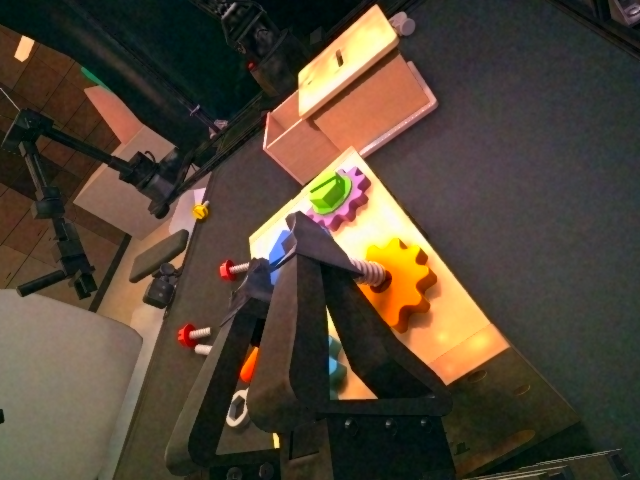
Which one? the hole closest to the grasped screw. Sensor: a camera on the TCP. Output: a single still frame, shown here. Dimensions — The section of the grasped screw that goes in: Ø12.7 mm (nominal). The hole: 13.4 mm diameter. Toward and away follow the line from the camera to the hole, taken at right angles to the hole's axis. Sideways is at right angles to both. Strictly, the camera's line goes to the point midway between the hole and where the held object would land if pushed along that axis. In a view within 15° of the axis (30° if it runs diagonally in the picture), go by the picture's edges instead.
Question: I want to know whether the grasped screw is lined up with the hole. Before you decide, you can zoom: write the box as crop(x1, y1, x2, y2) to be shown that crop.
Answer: crop(340, 220, 440, 320)
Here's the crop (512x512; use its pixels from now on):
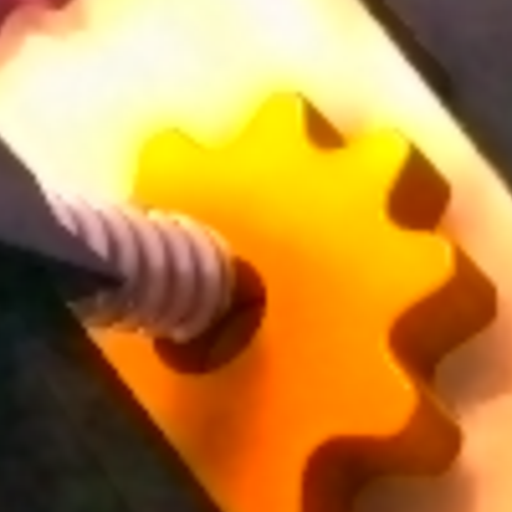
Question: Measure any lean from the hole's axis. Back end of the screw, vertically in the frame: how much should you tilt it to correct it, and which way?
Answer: 20°, up
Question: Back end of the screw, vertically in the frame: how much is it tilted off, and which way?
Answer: 20°, down
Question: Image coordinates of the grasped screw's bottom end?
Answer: (196, 275)
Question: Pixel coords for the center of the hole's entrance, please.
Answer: (207, 314)
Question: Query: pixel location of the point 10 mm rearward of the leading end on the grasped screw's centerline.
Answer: (130, 264)
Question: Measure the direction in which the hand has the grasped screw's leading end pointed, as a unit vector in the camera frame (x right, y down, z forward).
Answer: [0.75, 0.17, 0.64]
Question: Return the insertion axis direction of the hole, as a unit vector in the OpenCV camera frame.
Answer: [0.63, 0.52, 0.58]
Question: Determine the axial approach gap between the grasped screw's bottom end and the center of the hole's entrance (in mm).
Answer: 3.9
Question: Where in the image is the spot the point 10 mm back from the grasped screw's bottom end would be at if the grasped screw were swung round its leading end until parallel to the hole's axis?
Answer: (141, 228)
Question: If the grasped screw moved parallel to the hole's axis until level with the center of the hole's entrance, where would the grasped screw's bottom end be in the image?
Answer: (216, 293)
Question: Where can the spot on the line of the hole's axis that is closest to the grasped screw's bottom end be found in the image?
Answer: (186, 296)
